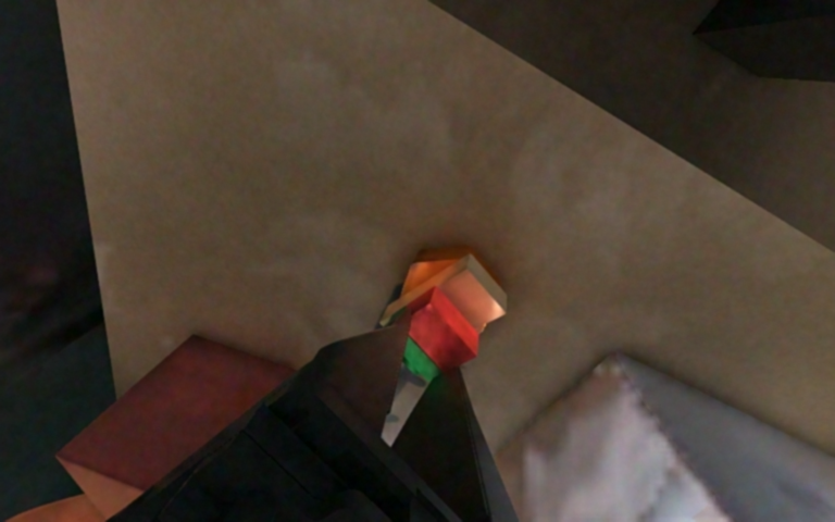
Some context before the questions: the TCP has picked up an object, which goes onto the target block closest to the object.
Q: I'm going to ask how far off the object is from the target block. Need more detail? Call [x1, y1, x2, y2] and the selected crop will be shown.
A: [370, 210, 580, 420]
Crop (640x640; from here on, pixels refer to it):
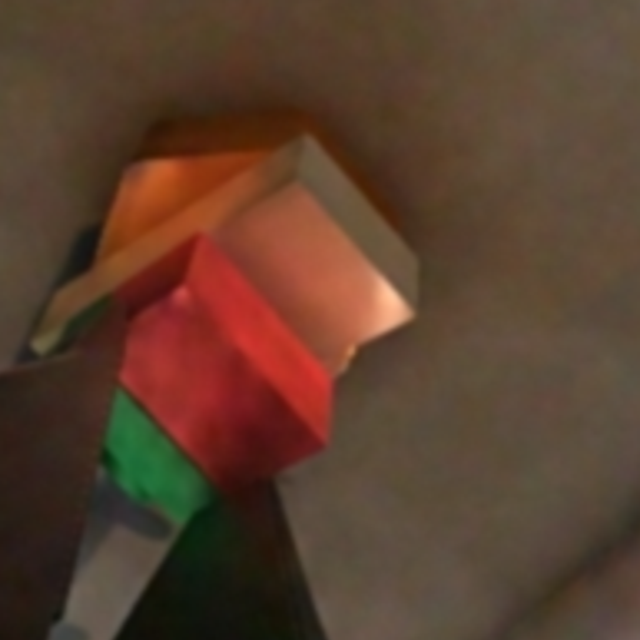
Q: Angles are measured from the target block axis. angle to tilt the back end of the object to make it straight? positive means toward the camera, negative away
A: -6°
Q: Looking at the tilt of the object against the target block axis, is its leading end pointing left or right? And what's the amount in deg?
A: 1 deg left
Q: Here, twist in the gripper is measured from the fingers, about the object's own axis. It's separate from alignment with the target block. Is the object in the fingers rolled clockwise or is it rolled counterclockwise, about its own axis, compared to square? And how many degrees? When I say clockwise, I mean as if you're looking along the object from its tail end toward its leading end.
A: 0 deg
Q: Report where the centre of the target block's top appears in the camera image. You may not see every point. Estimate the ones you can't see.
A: (209, 332)
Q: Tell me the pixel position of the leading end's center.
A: (199, 347)
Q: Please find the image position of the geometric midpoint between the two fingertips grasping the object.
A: (168, 416)
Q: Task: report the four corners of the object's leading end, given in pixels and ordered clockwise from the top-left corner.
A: (67, 317), (202, 227), (335, 378), (196, 455)
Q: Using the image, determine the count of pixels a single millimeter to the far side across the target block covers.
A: 4.8
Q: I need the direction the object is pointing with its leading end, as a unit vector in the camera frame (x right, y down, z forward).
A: [0.21, -0.41, 0.89]
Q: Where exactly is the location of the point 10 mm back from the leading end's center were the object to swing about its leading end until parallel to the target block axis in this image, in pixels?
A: (185, 392)
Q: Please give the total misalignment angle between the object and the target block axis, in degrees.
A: 6
